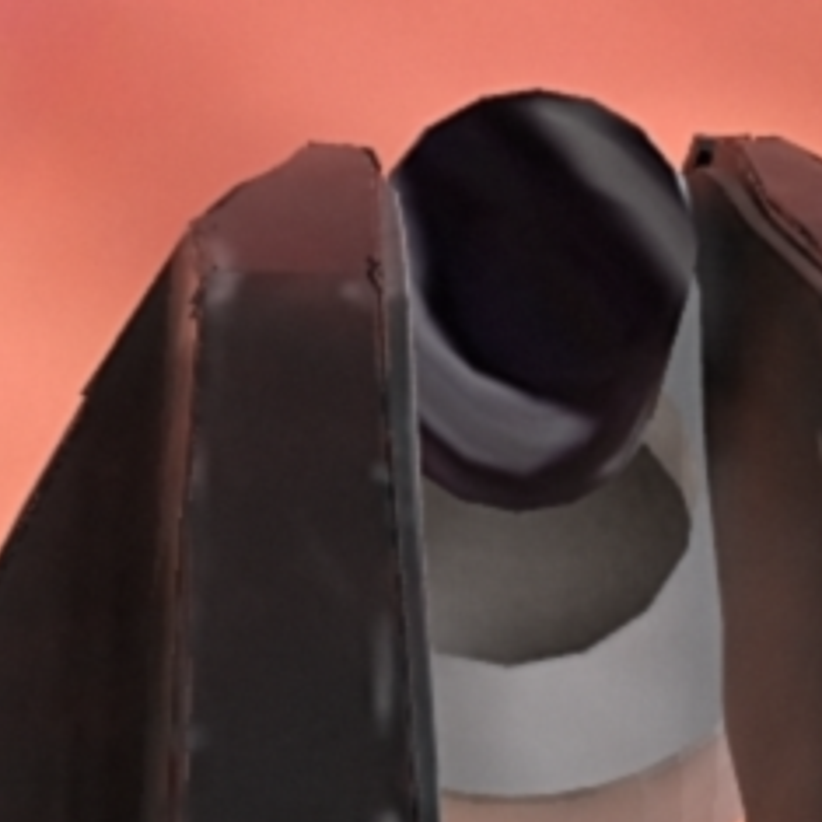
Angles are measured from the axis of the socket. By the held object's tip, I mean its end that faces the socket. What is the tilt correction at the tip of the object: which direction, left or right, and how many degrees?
Right, 7.3°
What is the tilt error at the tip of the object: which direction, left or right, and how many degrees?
Left, 7.3°
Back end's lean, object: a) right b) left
a
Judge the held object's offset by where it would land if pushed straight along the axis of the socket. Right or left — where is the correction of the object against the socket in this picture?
Left
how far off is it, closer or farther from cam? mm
farther, 2.4 mm
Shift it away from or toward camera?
Toward
